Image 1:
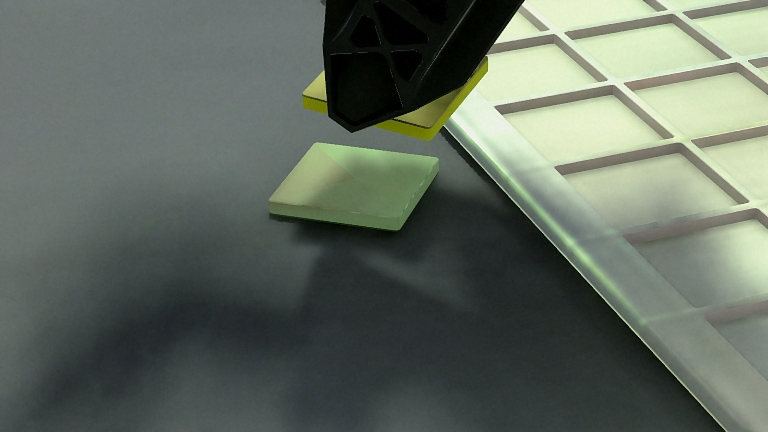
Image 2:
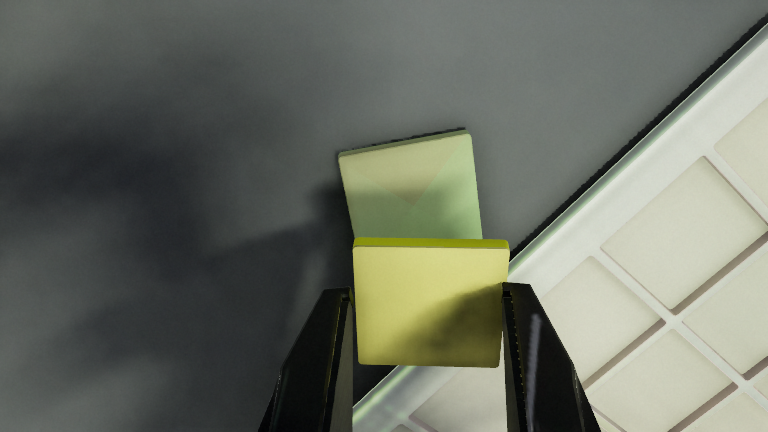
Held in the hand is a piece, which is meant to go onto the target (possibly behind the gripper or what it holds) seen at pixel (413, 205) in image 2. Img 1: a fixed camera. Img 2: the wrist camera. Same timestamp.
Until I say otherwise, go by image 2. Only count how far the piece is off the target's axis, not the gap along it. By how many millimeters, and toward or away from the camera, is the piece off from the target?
9.2 mm away from the camera.
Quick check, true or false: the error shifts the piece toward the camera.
False
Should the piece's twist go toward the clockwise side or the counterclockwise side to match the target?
counterclockwise
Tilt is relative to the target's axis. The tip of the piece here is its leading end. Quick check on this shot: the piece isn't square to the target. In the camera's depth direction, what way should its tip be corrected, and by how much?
Away from the camera, 2.3°
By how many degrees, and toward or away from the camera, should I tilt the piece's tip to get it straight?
2.3 degrees, away from the camera.
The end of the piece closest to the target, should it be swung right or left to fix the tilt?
It should be swung left.
